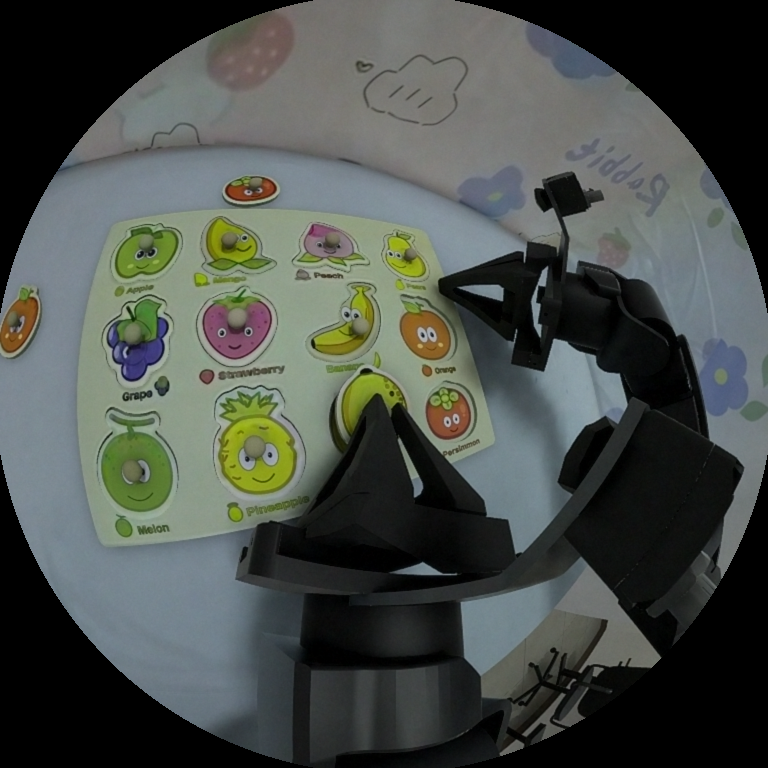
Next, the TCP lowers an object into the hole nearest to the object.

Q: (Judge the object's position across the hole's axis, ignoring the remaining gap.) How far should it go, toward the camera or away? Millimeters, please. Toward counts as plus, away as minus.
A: +2.5 mm
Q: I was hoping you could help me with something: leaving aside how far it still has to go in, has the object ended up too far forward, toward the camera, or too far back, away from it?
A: back
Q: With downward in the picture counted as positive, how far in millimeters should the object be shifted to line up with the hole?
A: +4.7 mm
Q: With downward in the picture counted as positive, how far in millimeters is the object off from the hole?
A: -4.7 mm
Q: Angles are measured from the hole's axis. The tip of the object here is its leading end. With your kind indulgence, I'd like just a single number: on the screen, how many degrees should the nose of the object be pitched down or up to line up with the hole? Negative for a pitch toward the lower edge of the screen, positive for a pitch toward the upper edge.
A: -3°
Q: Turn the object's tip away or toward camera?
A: toward
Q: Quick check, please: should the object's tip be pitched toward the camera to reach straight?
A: Yes
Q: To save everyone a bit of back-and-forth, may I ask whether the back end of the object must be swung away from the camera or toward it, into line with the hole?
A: Away
